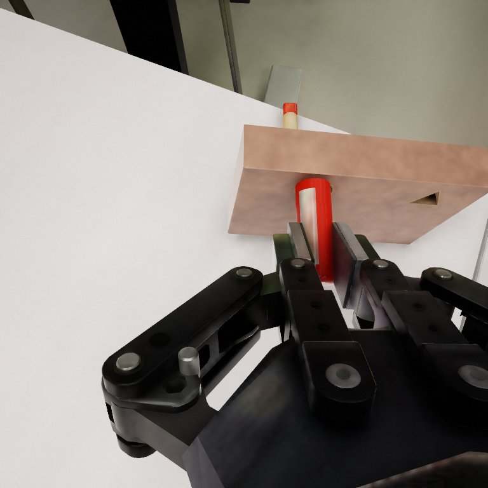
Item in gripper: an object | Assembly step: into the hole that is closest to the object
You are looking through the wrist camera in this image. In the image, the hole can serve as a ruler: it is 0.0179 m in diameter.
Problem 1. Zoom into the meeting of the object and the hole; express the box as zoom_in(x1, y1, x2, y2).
zoom_in(210, 100, 390, 280)
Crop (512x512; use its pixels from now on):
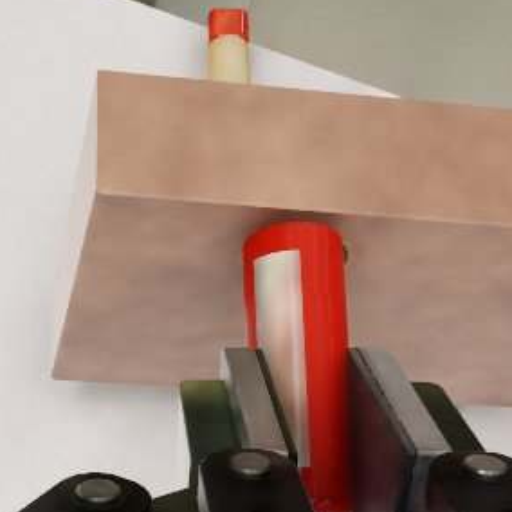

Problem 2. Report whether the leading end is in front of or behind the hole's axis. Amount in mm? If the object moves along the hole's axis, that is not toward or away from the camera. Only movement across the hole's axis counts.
8.7 mm in front

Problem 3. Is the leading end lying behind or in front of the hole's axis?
In front

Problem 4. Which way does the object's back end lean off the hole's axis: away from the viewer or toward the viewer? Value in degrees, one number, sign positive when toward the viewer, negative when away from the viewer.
-4

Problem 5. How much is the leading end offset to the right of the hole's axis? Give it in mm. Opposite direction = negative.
-0.3

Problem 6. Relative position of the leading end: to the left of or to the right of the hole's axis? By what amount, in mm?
0.3 mm left
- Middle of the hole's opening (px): [294, 259]
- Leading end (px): [291, 243]
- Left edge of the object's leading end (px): [242, 247]
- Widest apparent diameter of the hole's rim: 106 px
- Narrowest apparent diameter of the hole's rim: 50 px
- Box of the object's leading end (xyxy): [242, 221, 341, 264]
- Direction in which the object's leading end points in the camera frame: [0.01, -0.96, 0.29]
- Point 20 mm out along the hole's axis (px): [301, 366]
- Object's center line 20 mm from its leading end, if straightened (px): [298, 355]
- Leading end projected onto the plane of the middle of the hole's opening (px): [291, 234]
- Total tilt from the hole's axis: 4 degrees
